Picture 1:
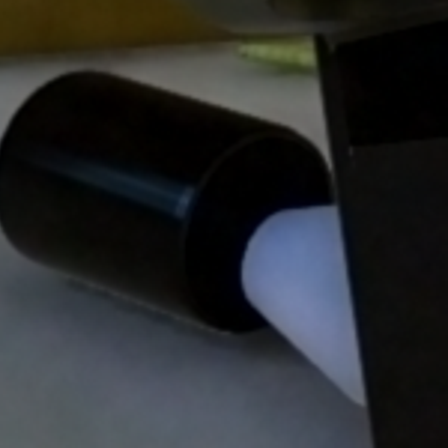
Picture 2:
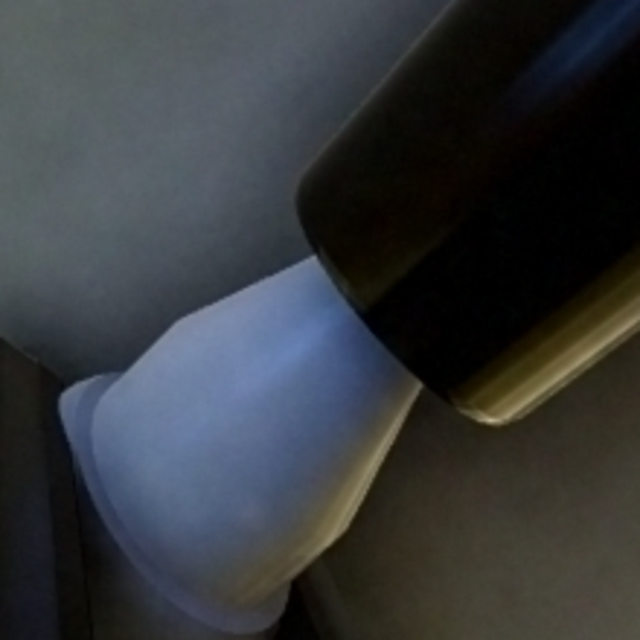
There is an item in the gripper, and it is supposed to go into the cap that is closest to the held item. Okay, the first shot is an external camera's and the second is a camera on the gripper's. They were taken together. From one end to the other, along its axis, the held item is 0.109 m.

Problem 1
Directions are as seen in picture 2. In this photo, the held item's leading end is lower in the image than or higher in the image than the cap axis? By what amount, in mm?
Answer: 0.4 mm higher

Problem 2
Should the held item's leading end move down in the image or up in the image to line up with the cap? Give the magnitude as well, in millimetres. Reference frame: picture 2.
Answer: 0.4 mm down

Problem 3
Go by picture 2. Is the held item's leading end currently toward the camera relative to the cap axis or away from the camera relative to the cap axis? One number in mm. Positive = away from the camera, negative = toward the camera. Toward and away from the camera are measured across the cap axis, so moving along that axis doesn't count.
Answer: 2.0

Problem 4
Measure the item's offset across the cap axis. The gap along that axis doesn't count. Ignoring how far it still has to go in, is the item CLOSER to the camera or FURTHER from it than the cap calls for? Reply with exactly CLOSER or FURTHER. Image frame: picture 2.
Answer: FURTHER

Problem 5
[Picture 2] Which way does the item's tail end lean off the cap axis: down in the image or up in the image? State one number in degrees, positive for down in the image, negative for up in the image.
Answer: 1
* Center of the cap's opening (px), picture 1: (260, 233)
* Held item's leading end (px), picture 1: (282, 261)
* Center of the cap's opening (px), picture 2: (403, 293)
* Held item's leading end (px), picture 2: (385, 300)
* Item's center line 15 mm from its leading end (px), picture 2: (201, 476)
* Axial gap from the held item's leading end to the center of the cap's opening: 1.6 mm
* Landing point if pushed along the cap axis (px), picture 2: (406, 281)
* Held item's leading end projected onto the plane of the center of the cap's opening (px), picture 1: (265, 255)

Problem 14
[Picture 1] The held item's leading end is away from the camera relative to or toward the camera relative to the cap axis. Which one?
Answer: Away

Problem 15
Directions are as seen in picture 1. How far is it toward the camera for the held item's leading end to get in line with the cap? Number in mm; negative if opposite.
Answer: 1.4

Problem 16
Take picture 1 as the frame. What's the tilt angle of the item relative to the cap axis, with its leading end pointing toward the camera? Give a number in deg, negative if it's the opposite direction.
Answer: 0
